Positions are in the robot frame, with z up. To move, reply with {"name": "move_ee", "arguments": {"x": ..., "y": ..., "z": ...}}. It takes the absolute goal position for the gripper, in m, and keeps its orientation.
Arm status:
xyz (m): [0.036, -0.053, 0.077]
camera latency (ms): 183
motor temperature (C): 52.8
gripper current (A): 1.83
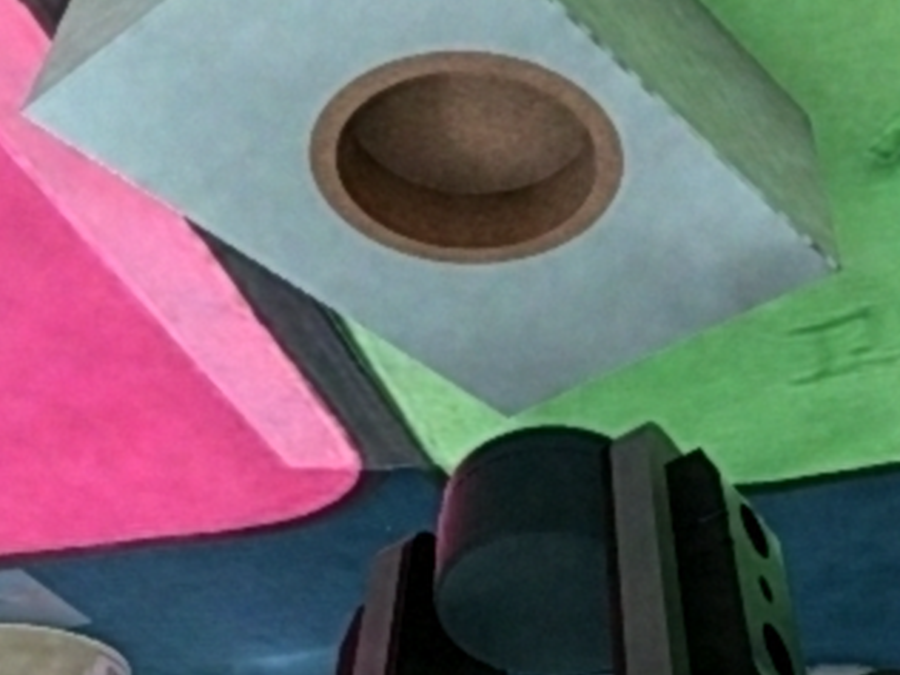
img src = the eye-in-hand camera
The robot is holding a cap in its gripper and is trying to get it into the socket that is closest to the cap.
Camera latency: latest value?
183 ms
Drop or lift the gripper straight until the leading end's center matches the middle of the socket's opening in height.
{"name": "move_ee", "arguments": {"x": 0.036, "y": -0.053, "z": 0.047}}
